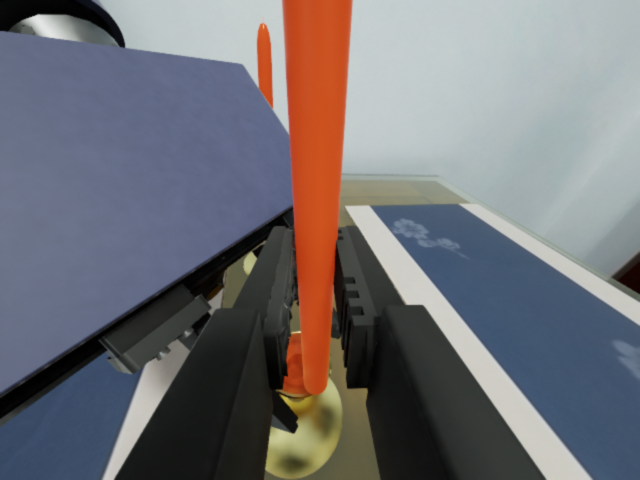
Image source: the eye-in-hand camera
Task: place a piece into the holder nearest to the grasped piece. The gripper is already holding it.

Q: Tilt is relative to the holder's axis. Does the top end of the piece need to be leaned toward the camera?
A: No
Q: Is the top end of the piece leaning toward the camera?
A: Yes
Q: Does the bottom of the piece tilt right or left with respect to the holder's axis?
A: right
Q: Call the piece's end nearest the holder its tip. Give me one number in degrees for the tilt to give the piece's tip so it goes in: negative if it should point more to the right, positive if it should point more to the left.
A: +4°
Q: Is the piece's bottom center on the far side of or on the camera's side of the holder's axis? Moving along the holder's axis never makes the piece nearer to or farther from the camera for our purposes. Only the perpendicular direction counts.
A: camera's side
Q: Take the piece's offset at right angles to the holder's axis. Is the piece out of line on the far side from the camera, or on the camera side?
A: On the camera side, 10.0 mm.
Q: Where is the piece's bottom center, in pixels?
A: (315, 382)
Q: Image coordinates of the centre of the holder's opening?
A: (298, 360)
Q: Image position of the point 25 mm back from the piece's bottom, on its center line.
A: (315, 356)
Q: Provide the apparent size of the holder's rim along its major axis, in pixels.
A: 60
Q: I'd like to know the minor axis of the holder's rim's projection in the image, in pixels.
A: 58
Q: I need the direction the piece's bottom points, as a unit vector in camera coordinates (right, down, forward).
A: [-0.01, 0.80, 0.59]
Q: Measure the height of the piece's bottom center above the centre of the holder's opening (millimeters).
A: 0.5
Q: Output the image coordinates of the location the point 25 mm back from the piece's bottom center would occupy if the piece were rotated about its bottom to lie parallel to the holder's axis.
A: (320, 355)
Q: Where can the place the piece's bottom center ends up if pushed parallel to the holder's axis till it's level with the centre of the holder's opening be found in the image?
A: (315, 382)
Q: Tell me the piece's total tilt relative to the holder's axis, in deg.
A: 5
